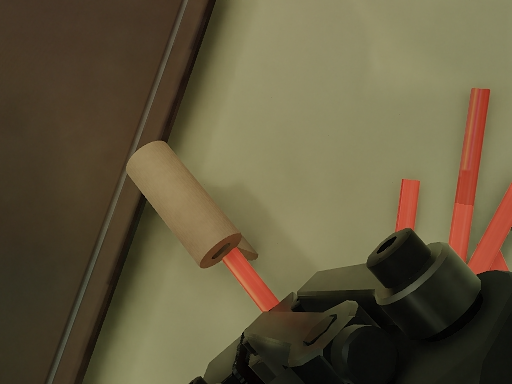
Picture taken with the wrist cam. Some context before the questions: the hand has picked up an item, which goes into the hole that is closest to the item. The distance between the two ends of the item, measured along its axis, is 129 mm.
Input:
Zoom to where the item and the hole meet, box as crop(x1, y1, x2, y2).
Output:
crop(200, 210, 300, 310)
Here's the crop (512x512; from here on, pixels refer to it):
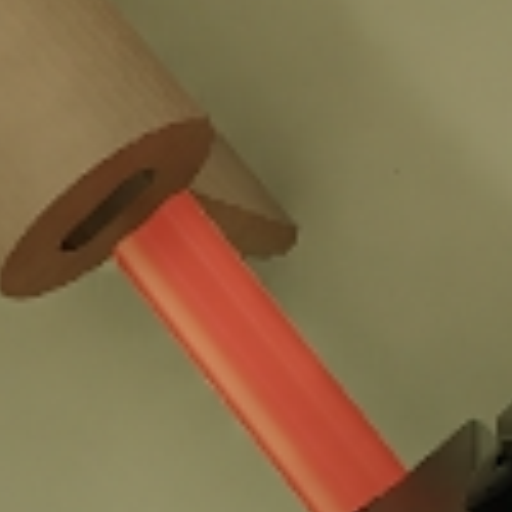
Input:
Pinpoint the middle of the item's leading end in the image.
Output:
x=150, y=224
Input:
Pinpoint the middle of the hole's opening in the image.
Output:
x=108, y=210
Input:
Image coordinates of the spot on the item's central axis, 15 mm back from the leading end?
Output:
x=290, y=404
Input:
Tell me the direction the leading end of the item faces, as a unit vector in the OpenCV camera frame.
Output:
[-0.60, -0.71, 0.35]
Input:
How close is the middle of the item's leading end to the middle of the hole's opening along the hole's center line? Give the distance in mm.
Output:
1.9 mm
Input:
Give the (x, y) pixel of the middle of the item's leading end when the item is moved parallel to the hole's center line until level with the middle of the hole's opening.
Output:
x=132, y=202
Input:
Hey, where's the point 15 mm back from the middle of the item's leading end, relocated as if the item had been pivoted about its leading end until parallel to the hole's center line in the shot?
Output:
x=293, y=402
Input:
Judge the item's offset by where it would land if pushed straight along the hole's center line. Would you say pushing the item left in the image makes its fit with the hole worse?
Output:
No
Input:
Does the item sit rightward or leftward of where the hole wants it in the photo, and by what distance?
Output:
Rightward, 1.5 mm
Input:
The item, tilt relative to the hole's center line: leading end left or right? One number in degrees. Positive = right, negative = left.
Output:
1
